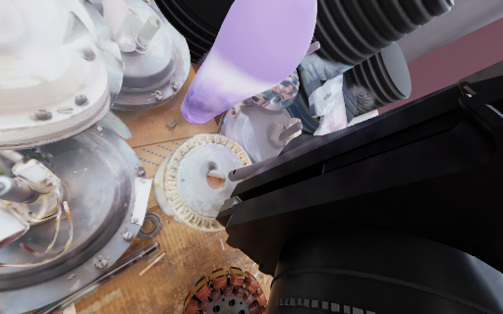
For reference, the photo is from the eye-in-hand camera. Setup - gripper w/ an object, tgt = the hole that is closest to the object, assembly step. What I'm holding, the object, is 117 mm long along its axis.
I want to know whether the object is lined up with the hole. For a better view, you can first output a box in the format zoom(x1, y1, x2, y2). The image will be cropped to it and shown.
zoom(180, 120, 280, 220)
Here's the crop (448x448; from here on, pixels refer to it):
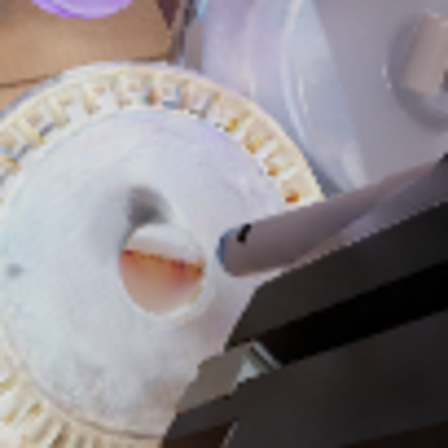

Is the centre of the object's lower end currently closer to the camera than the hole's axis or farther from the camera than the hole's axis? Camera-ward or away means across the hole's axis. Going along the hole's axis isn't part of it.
farther

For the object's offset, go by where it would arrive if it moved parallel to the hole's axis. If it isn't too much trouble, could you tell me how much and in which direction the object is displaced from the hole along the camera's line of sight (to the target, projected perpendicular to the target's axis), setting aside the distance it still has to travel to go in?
7.5 mm away from the camera
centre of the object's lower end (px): [239, 252]
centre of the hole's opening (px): [164, 268]
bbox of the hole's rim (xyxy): [119, 222, 206, 316]
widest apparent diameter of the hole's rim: 94 px
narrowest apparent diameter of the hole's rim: 86 px
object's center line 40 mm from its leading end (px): [323, 230]
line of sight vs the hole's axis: 25 degrees
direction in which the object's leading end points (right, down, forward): [-0.56, 0.21, 0.80]
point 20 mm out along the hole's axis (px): [194, 261]
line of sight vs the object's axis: 30 degrees

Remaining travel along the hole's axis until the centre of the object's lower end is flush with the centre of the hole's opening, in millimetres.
Hard to tell at this size: probably 25 to 52 mm. A closer look would settle it.
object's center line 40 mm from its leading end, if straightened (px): [323, 232]
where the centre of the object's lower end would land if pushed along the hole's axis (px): [187, 265]
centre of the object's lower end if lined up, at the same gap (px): [214, 256]
